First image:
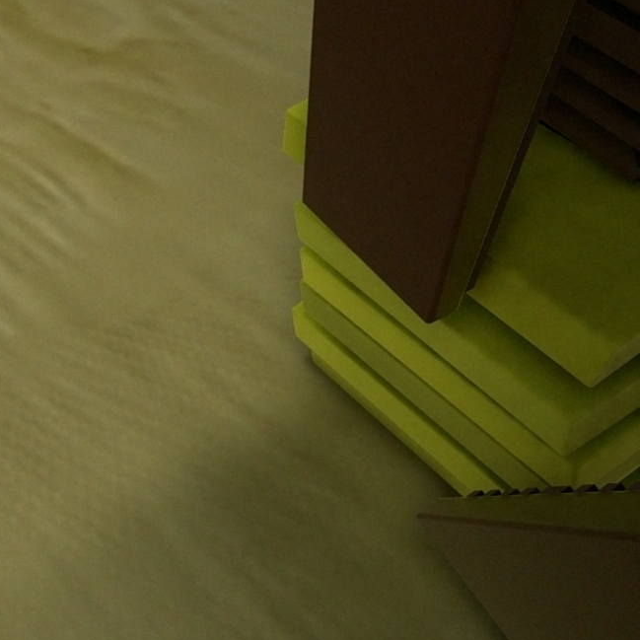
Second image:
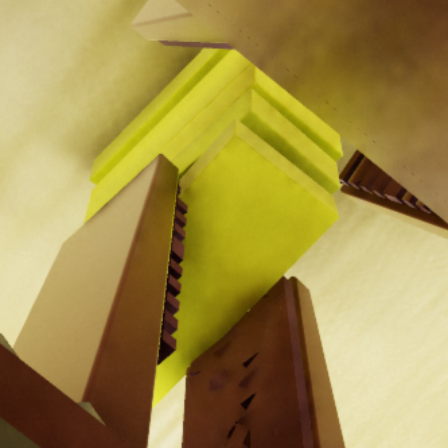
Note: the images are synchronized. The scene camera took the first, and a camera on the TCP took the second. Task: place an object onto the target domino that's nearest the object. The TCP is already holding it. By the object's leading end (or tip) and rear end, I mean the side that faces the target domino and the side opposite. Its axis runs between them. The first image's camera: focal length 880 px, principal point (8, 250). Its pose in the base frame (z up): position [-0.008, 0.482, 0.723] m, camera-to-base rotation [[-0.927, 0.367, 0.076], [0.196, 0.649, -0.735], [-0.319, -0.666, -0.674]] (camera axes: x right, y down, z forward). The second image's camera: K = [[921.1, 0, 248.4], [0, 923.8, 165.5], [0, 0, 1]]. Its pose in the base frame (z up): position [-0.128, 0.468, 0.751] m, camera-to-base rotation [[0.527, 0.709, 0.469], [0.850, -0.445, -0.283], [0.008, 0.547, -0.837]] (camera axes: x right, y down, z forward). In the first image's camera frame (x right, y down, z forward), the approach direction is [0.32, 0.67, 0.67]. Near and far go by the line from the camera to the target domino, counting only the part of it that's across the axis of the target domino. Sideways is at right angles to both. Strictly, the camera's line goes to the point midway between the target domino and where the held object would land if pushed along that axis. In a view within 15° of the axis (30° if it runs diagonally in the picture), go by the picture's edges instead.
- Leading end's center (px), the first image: (477, 214)
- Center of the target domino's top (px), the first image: (476, 254)
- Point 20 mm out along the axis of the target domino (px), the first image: (483, 132)
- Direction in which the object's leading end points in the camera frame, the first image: [0.16, 0.64, 0.75]
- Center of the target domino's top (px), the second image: (197, 234)
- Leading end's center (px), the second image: (190, 259)
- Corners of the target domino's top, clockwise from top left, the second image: (60, 277), (250, 108), (343, 188), (152, 340)
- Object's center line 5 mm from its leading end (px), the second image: (189, 275)
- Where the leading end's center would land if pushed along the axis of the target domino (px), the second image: (192, 235)
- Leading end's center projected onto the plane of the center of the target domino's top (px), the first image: (475, 249)
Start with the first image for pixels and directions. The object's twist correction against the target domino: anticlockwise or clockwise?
The twist correction is clockwise.
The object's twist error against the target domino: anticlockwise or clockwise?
The twist error is anticlockwise.
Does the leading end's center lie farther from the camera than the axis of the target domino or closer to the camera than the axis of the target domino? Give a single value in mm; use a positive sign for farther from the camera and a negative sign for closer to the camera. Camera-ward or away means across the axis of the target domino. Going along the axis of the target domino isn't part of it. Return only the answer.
+0.8
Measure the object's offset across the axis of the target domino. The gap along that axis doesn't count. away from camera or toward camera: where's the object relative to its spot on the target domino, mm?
away from camera, 0.8 mm
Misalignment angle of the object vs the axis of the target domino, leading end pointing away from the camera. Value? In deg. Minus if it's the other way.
+1
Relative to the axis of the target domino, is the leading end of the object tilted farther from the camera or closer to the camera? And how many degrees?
Farther, 1°
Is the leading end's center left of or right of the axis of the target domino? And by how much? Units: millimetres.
Left, 0.1 mm
